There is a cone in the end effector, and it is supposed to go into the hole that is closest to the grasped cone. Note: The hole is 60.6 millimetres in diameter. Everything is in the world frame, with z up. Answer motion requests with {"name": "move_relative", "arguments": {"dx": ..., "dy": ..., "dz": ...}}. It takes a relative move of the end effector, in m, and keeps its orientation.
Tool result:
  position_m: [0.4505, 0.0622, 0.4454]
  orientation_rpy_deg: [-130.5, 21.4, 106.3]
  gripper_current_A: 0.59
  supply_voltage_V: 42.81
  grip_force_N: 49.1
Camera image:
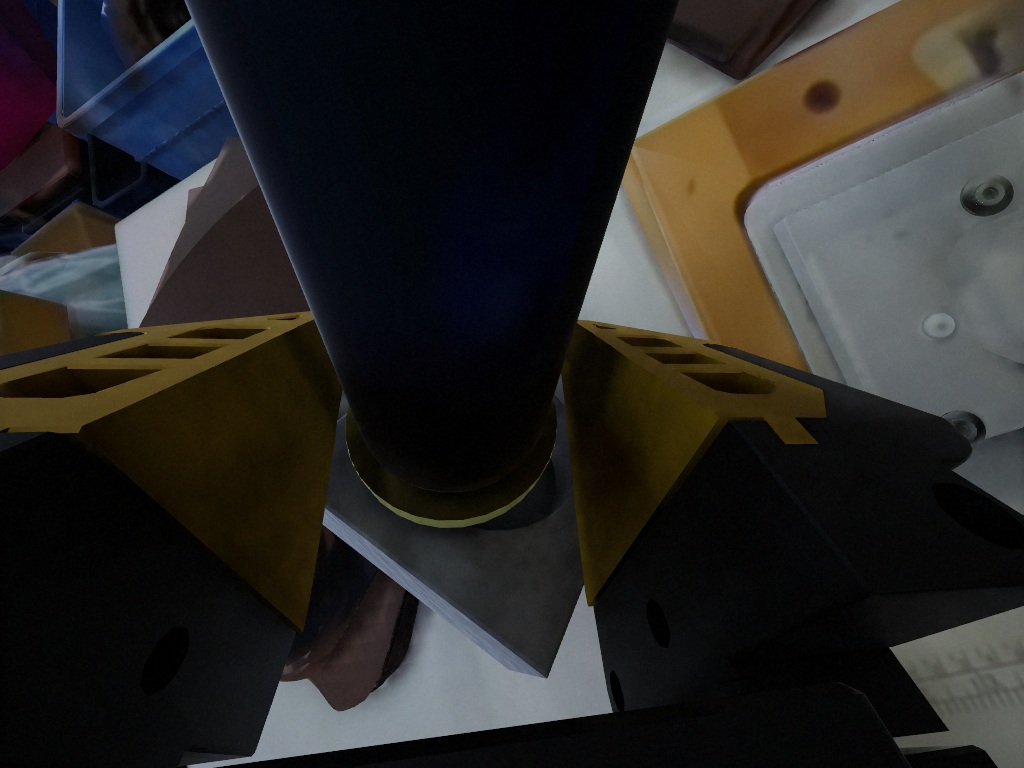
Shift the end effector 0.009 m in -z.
{"name": "move_relative", "arguments": {"dx": 0.0000, "dy": 0.0000, "dz": -0.0090}}
